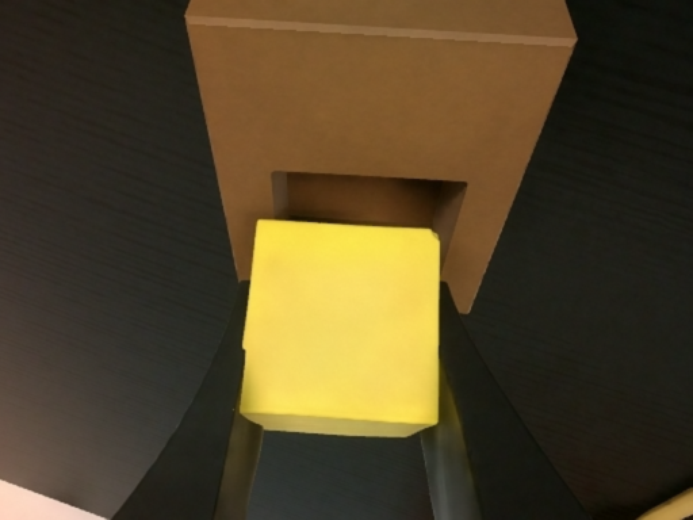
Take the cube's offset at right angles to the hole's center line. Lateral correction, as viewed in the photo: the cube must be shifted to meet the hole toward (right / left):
Right
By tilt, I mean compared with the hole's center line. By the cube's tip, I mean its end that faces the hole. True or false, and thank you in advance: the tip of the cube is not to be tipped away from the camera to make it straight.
False
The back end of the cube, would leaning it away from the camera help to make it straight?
No
